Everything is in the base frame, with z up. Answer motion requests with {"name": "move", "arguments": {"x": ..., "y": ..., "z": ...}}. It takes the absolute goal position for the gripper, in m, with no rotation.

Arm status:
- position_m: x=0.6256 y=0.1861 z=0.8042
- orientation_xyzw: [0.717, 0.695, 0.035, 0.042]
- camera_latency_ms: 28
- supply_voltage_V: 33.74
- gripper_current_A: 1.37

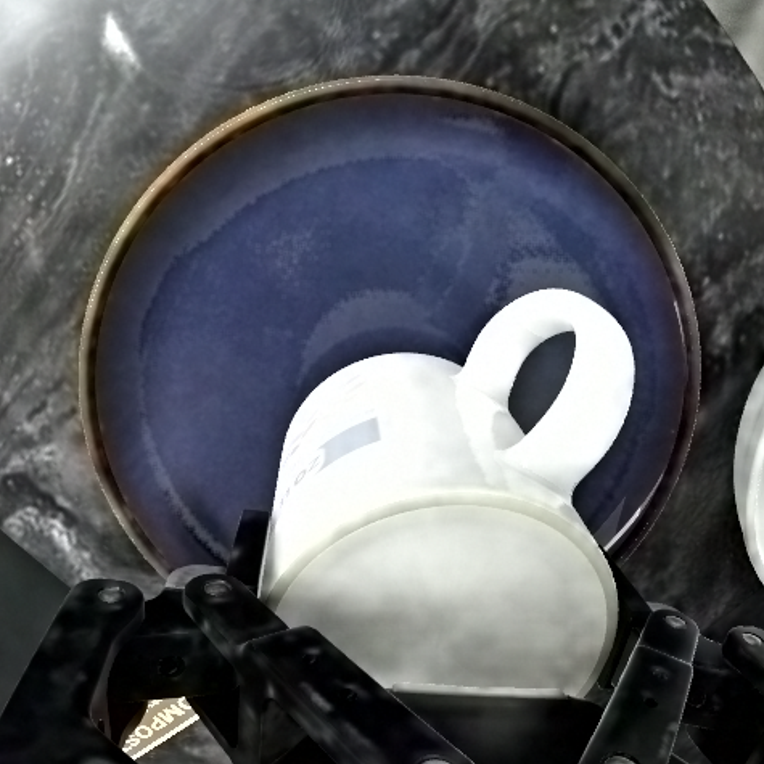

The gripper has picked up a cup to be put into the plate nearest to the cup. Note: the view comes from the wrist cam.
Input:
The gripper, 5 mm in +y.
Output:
{"name": "move", "arguments": {"x": 0.6256, "y": 0.1911, "z": 0.8042}}
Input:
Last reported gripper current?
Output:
1.37 A
